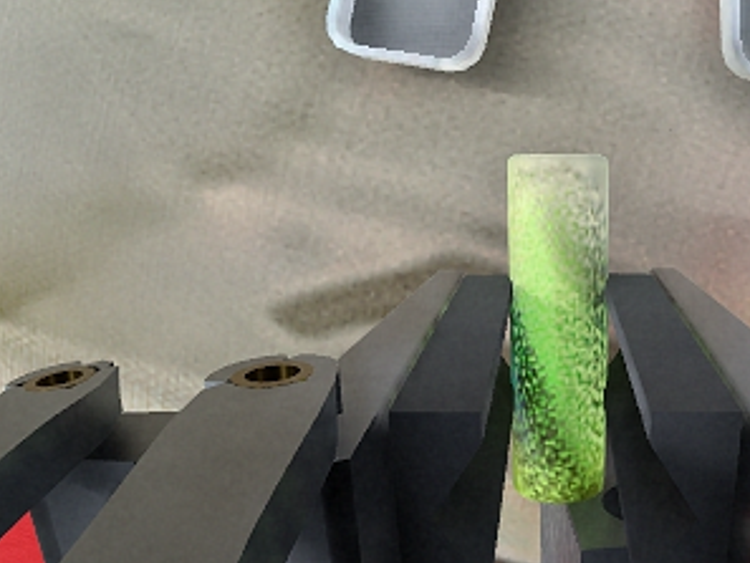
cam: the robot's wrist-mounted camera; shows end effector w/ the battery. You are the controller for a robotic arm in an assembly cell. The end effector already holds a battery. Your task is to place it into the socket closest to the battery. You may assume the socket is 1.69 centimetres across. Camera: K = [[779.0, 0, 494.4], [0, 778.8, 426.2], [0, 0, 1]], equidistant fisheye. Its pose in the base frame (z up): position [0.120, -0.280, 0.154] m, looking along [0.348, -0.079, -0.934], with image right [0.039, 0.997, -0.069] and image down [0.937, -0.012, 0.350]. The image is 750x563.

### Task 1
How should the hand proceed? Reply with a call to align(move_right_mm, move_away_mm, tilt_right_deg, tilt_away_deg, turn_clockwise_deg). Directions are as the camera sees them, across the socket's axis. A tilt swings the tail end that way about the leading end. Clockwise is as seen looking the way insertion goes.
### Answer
align(15.5, -1.8, -1, -3, 0)
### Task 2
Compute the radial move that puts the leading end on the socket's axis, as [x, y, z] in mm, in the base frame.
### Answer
[0.0, 15.3, 2.8]
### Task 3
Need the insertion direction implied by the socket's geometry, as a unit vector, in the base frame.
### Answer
[1.00, 0.00, 0.00]
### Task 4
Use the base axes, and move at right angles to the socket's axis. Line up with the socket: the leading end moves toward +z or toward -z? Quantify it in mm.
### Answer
+z, 2.8 mm
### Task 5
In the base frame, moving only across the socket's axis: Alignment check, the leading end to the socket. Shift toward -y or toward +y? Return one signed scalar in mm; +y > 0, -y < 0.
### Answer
15.3
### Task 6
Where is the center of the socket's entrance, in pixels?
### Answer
x=654, y=501
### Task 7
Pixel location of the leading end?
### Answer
x=558, y=487
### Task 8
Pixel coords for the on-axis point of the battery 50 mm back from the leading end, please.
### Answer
x=557, y=169
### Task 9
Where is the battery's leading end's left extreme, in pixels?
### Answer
x=512, y=486
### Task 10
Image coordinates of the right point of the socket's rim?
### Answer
x=707, y=502
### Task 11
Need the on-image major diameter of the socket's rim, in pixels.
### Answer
106 px
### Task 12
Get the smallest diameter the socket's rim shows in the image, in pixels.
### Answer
46 px
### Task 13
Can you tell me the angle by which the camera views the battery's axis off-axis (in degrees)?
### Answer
68°
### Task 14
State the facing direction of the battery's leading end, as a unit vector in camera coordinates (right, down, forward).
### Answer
[0.02, 0.95, 0.31]
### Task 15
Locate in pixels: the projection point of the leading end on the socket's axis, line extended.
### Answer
x=654, y=493
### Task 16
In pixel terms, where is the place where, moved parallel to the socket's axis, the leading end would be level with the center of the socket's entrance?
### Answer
x=558, y=495
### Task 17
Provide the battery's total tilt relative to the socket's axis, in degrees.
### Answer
3°
